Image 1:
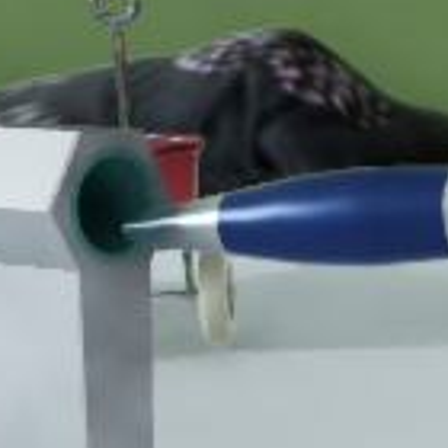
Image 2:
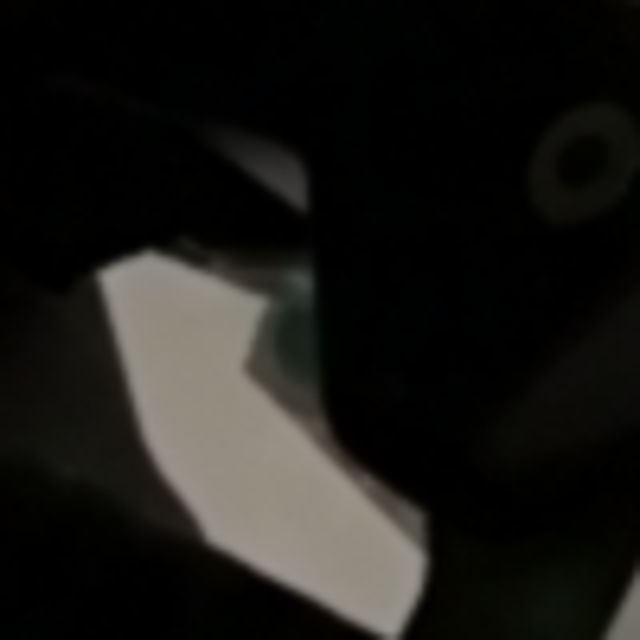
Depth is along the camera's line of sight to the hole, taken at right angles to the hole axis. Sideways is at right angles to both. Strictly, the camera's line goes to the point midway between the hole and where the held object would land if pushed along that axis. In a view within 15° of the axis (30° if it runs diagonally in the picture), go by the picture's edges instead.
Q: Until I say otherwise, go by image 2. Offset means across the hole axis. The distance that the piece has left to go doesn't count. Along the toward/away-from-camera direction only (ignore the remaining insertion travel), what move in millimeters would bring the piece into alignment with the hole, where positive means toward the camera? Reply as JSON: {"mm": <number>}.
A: {"mm": 4}
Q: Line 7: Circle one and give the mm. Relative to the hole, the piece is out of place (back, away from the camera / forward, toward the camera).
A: Back, away from the camera, 4 mm
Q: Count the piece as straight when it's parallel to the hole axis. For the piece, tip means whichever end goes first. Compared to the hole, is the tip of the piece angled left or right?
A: Right.
